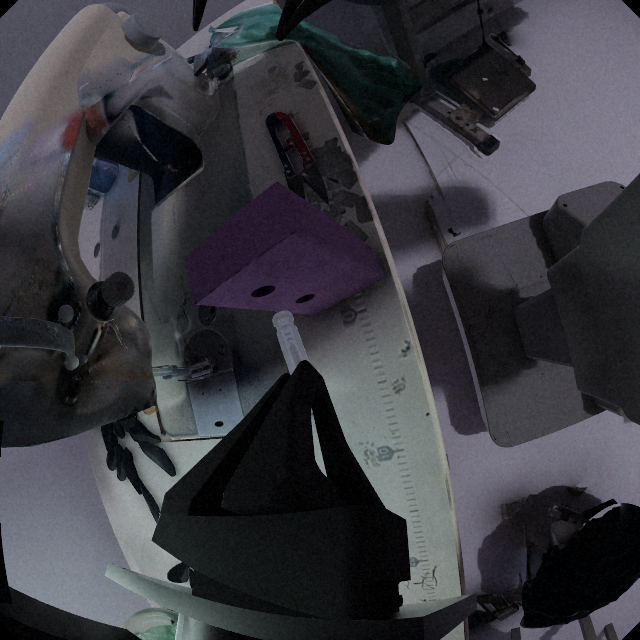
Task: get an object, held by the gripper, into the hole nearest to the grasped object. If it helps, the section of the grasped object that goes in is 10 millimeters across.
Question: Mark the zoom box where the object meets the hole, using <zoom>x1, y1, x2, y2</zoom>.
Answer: <zoom>210, 260, 320, 370</zoom>
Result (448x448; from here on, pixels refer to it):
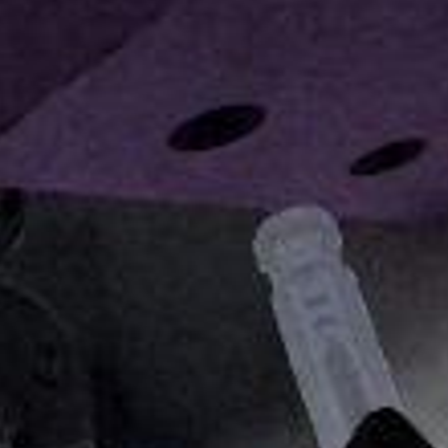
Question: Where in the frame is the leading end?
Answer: [288, 218]
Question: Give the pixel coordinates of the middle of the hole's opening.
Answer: [216, 128]
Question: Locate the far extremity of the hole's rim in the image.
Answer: [223, 145]
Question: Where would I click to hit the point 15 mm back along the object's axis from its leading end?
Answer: [330, 338]
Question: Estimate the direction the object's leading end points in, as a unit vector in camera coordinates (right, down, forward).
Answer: [-0.34, -0.91, 0.22]
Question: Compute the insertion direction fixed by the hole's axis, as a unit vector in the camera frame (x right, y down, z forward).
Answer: [-0.35, -0.91, 0.22]
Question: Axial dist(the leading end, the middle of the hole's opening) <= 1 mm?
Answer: No
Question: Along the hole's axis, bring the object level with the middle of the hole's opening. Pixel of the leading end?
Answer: [255, 121]
